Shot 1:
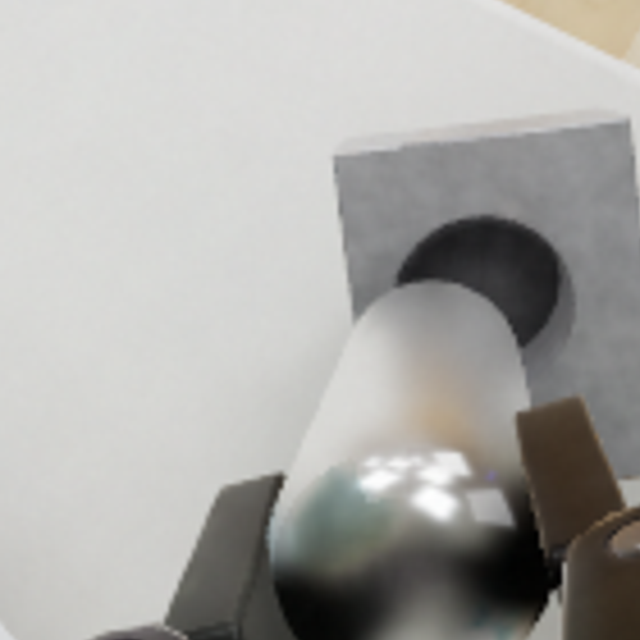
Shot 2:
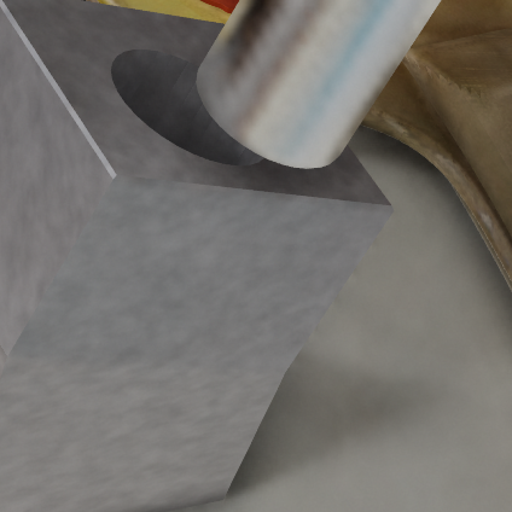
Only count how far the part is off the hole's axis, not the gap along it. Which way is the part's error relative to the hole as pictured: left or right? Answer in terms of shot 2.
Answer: Right

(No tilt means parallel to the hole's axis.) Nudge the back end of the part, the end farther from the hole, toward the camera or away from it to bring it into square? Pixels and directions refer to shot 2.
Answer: Away from it

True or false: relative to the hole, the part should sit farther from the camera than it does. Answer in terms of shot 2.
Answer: True
